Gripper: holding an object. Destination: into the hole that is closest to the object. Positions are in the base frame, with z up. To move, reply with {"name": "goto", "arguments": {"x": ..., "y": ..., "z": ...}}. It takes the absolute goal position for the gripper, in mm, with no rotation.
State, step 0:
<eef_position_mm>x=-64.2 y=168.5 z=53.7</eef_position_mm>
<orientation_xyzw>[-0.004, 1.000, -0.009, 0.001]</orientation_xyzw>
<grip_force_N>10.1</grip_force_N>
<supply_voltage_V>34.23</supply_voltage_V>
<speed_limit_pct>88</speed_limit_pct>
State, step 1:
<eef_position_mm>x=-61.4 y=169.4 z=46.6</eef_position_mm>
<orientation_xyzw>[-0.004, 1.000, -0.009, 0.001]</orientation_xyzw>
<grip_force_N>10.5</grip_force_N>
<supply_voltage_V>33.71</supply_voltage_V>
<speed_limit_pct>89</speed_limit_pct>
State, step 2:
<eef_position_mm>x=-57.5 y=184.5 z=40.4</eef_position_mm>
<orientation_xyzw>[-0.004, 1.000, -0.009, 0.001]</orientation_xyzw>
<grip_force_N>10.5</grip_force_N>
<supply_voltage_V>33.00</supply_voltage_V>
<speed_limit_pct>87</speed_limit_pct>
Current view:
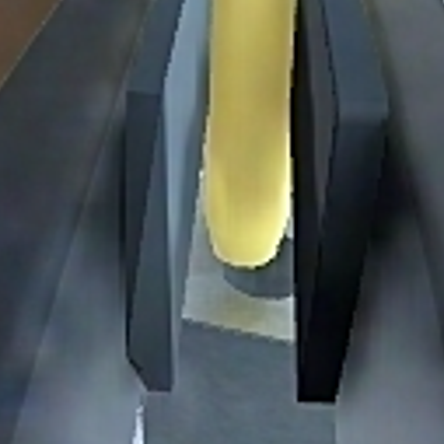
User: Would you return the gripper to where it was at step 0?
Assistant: {"name": "goto", "arguments": {"x": -64.2, "y": 168.5, "z": 53.7}}
